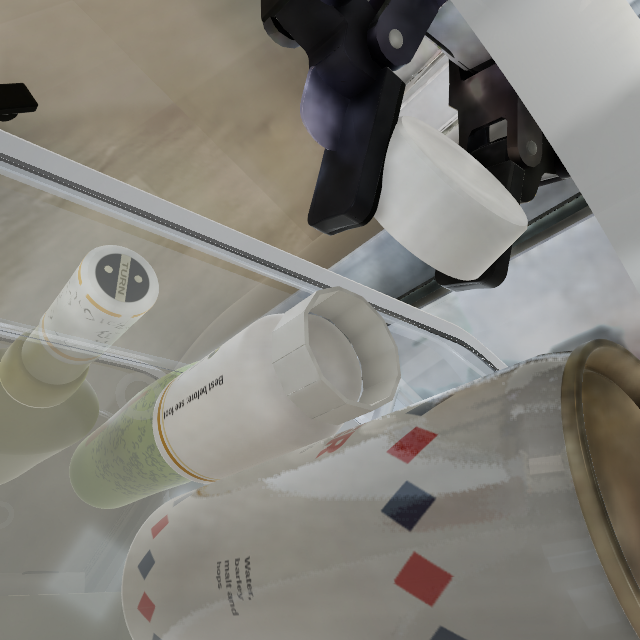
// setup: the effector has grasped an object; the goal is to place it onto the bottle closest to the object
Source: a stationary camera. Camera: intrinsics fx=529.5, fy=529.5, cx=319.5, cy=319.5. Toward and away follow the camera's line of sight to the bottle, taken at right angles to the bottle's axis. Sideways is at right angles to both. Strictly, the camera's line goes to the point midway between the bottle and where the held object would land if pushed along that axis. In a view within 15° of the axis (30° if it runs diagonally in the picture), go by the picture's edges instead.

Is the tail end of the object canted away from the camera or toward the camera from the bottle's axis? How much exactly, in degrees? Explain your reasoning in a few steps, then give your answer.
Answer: Leading end at x=418, y=222
10 mm back along its center line: x=443, y=194
If it were straight, that would be at x=447, y=202
The difference has a component of 2.2 px away from the camera
At about 1.62 px/mm, that's 2.2 / 1.62 = 1.4 mm
Its tail end leans asin(1.4 / 10) = 8° that way, so its leading end points toward the camera
Answer: 8° away
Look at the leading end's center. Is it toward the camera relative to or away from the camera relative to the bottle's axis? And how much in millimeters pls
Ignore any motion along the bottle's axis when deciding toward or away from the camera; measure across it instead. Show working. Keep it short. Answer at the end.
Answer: Leading end at x=418, y=222, bottle at x=355, y=345
Gap along the axis ≈ 28.3 mm
Pushed straight on, it lands at x=349, y=269
Its miss has a component of 34.0 px away from the camera
Scale that way ≈ 2.06 px/mm
Offset = 34.0 / 2.06 = 16.5 mm
Answer: 16.5 mm away
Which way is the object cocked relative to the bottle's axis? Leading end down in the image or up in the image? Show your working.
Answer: Leading end at x=418, y=222
10 mm back along its center line: x=443, y=194
If it were straight, that would be at x=447, y=202
The difference has a component of 9.8 px up in the image
At about 3.8 px/mm, that's 9.8 / 3.8 = 2.6 mm
Its tail end leans asin(2.6 / 10) = 15° that way, so its leading end points down in the image
Answer: Down
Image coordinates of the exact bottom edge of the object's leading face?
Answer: x=477, y=279
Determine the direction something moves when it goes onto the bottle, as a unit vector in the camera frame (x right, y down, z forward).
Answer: [-0.64, 0.39, 0.66]
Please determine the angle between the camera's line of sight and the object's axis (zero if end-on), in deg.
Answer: 73
